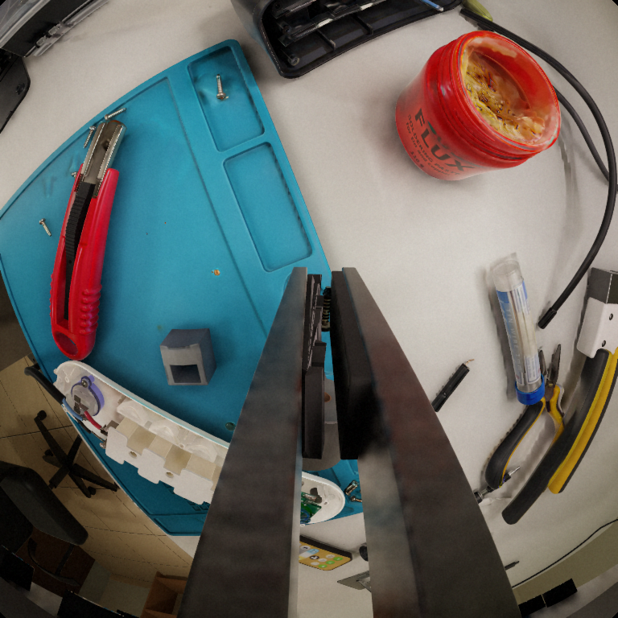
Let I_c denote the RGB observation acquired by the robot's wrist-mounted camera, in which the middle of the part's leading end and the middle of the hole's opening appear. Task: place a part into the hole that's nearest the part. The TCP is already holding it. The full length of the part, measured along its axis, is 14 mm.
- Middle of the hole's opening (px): (319, 396)
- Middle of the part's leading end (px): (323, 329)
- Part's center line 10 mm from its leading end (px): (327, 299)
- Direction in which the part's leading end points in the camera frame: [-0.11, 0.88, 0.46]
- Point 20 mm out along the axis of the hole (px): (334, 338)
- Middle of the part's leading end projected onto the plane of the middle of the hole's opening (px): (309, 388)
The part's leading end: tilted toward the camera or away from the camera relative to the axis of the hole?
Away
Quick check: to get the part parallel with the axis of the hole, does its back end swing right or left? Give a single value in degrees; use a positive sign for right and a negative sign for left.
4
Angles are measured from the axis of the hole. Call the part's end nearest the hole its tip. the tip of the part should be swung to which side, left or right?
left
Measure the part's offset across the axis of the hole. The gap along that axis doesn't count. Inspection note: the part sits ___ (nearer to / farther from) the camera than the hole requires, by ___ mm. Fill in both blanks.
Farther from, 3.2 mm
